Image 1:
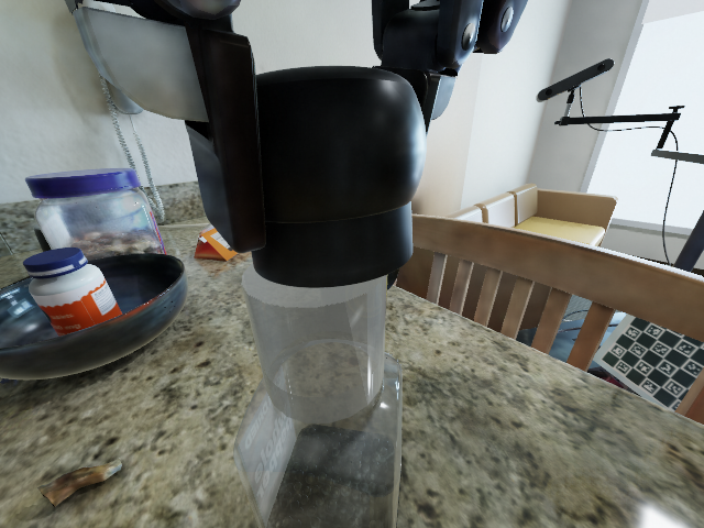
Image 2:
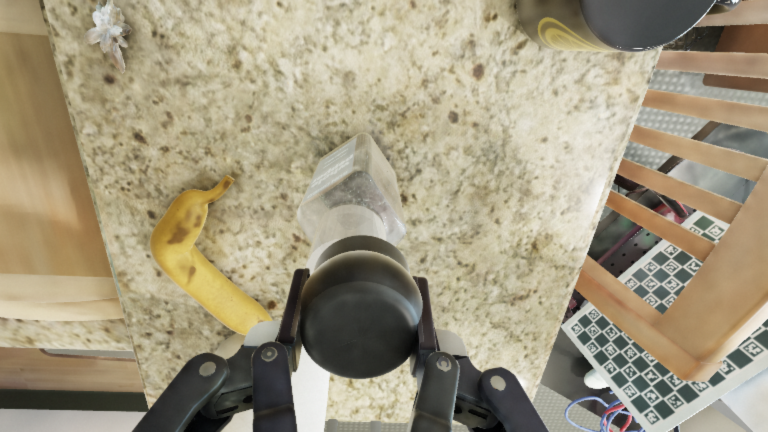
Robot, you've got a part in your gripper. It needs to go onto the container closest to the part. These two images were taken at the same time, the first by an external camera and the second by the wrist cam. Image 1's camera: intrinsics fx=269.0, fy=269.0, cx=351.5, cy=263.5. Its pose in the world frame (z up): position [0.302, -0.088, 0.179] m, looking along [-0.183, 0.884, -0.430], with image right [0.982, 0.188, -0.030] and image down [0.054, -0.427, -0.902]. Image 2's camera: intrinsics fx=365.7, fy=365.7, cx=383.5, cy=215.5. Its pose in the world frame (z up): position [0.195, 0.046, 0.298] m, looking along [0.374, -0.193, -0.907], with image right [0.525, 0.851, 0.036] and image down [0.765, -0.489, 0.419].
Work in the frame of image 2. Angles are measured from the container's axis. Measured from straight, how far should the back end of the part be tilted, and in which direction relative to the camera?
3.2°, away from the camera

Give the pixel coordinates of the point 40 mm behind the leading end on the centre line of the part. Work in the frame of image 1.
(318, 103)

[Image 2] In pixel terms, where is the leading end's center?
(362, 278)

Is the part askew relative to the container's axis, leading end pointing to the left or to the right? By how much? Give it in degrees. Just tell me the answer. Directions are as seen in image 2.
Right, 0.2°

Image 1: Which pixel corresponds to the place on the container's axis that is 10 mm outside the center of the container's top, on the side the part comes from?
(312, 235)

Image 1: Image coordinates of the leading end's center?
(334, 251)

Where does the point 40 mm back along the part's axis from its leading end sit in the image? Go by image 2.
(360, 332)

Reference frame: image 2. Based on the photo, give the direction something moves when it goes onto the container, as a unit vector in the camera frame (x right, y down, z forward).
[-0.04, -0.42, 0.91]

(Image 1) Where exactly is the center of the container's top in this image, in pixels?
(315, 267)

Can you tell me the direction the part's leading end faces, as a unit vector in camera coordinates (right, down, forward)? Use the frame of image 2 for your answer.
[-0.04, -0.37, 0.93]

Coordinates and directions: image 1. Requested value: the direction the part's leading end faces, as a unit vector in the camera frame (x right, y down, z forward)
[0.07, 0.92, 0.39]

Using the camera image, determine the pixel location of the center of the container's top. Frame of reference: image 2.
(347, 274)

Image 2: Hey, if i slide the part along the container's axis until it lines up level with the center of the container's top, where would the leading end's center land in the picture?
(362, 275)

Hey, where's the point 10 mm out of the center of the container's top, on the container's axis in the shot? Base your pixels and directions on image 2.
(346, 286)

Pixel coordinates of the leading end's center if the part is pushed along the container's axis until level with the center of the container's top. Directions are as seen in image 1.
(334, 259)
